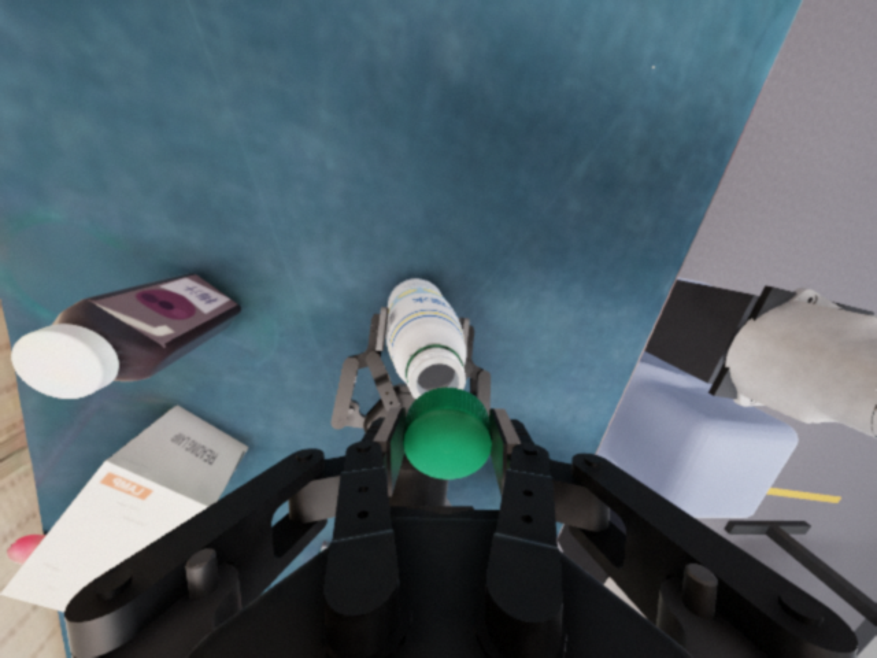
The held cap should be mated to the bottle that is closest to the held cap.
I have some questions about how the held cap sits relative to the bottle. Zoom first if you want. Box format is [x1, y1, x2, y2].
[370, 320, 530, 480]
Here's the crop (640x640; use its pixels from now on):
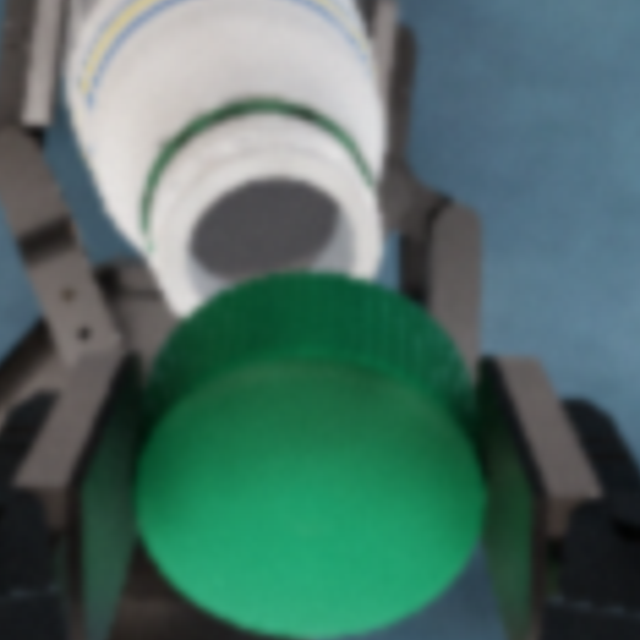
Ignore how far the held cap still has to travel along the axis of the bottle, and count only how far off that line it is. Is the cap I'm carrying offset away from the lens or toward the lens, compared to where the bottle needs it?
It's offset away from the lens.
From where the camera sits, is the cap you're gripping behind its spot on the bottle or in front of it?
Behind
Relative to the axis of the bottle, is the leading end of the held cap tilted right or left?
right
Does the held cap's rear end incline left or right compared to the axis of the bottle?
left
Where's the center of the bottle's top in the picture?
[271, 255]
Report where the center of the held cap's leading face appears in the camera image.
[309, 413]
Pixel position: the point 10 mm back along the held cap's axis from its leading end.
[308, 466]
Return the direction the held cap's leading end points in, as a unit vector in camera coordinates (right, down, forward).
[0.03, -0.35, 0.94]
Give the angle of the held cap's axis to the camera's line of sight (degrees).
37
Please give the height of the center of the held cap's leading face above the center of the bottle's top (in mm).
33.7
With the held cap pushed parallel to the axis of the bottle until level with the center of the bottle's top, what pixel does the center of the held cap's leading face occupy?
[272, 278]
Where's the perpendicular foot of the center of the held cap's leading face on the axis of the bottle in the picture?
[309, 386]
